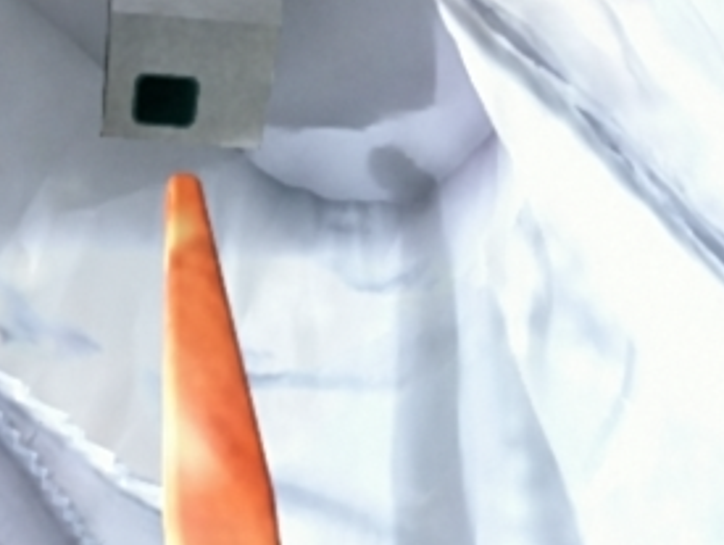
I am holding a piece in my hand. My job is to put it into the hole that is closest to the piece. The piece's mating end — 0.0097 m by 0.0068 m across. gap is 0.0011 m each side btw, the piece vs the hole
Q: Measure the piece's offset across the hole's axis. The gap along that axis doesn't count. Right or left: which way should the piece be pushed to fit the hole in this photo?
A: It should be pushed to the left.

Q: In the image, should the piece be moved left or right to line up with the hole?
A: Left

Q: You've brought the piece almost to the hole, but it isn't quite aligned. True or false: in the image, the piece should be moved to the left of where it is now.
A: True

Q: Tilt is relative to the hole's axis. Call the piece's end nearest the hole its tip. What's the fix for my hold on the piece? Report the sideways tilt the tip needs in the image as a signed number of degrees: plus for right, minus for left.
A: 4°

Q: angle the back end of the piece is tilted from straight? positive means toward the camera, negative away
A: -4°

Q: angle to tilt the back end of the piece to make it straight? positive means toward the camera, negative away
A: +4°

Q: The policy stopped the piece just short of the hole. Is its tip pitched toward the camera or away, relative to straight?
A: Its tip is pitched toward the camera.
